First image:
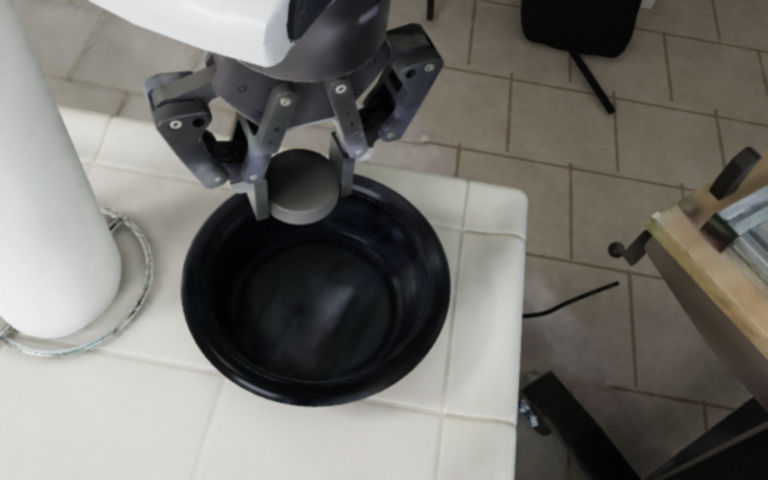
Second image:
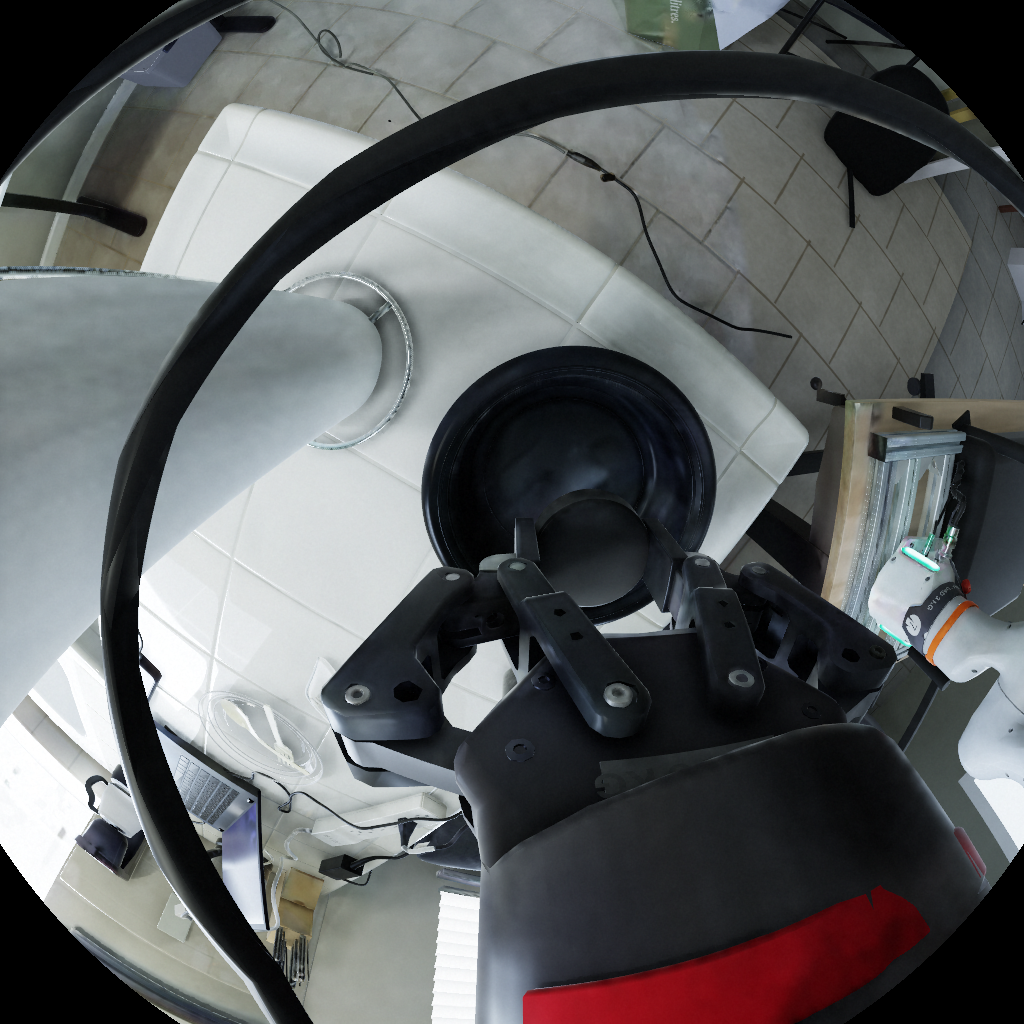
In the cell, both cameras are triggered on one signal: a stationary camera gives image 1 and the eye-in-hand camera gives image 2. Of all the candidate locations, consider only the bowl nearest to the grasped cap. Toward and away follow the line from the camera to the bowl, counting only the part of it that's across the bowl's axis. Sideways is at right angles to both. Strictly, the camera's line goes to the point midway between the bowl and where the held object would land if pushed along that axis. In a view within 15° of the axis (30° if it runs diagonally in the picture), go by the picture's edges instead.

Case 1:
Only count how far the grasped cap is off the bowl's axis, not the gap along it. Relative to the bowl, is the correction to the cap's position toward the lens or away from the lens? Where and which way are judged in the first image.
Toward the lens

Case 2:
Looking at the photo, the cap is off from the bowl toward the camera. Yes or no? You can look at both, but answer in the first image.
No
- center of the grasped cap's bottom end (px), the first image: [299, 192]
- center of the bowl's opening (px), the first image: [317, 271]
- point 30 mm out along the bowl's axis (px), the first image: [318, 248]
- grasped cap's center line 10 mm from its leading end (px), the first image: [299, 182]
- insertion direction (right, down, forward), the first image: [-0.09, 0.52, 0.85]
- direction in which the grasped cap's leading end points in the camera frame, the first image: [-0.10, 0.52, 0.85]
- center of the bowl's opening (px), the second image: [575, 505]
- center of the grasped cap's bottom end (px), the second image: [587, 542]
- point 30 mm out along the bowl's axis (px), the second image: [583, 526]
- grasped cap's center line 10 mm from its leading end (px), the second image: [591, 554]
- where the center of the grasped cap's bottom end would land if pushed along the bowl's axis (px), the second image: [565, 483]
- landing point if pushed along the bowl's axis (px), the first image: [301, 257]

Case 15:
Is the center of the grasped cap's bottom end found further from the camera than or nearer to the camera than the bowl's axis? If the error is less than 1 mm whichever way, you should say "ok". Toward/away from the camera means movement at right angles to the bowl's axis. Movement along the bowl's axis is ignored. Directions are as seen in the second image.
nearer

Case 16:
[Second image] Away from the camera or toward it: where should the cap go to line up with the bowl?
Away from it
